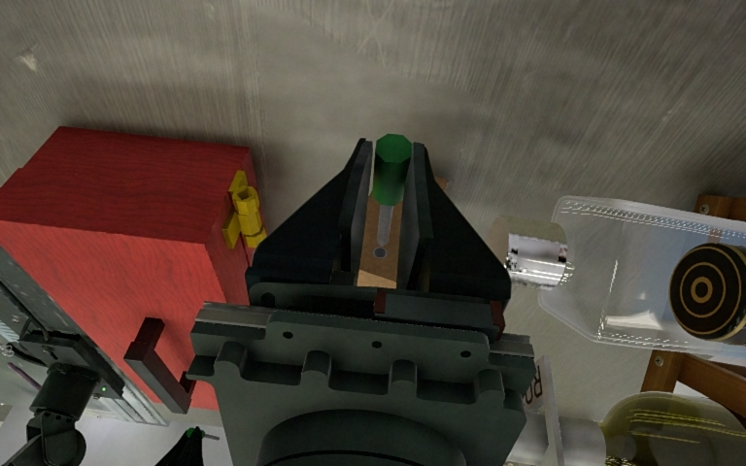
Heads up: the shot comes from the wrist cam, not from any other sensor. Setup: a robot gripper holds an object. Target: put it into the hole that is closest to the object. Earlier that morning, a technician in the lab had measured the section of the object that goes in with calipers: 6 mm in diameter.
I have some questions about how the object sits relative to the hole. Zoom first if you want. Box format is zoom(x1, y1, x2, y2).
zoom(310, 190, 410, 290)
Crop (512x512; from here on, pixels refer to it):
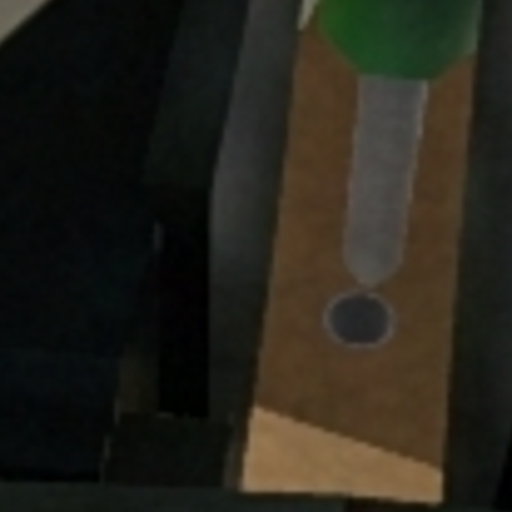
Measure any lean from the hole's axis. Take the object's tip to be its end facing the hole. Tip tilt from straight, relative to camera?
10.2° away from the camera.
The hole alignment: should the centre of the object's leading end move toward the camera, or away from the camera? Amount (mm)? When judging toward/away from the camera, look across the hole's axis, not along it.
6.6 mm away
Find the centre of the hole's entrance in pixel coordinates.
[359, 319]
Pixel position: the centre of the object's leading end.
[369, 273]
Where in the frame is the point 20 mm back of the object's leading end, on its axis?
[381, 177]
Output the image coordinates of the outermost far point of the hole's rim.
[362, 294]
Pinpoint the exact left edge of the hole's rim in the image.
[328, 315]
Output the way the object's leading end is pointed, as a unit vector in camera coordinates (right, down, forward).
[-0.04, 0.48, 0.87]
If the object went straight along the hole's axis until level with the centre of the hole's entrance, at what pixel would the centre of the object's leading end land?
[357, 368]
